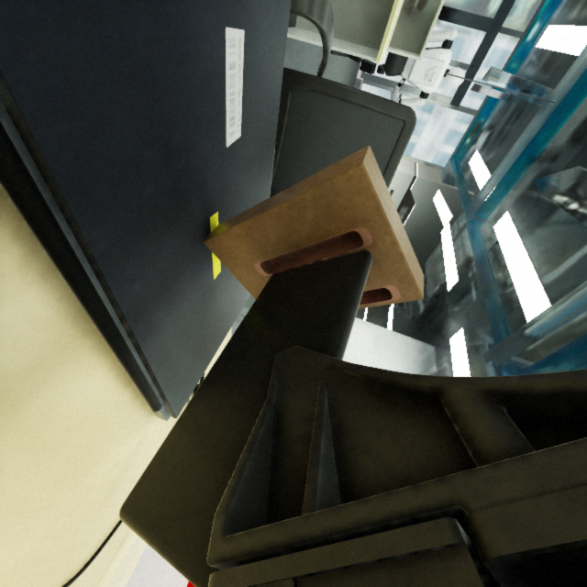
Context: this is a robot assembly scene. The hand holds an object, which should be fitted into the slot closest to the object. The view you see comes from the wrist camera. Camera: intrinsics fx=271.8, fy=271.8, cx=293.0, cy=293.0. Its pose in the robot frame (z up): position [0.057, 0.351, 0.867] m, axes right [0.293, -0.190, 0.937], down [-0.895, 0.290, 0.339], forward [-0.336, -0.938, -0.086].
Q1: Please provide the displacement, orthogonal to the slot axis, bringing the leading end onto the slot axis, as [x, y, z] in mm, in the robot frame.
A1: [2.2, 1.3, -10.6]
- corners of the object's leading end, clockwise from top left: (273, 272), (368, 247), (373, 257), (279, 279)
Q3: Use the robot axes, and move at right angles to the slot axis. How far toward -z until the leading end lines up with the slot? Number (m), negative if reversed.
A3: 0.011
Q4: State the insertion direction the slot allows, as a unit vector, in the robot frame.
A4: [0.52, -0.85, 0.00]
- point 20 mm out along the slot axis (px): (297, 274)
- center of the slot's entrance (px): (305, 255)
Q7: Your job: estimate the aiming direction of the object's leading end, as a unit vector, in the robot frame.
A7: [0.51, -0.86, 0.06]
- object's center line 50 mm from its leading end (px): (291, 317)
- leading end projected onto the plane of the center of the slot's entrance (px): (318, 263)
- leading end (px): (317, 265)
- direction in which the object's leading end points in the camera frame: [0.37, -0.68, 0.63]
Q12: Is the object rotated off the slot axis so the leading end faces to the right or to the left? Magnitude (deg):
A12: right, 4°
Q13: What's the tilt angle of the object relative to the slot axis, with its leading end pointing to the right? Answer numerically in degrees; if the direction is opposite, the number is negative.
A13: 4
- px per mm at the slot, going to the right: 1.4
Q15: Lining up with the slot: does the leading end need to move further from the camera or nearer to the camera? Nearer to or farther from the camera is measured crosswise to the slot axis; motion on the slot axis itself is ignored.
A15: nearer
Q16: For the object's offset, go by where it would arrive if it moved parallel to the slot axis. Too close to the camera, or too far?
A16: Too far.
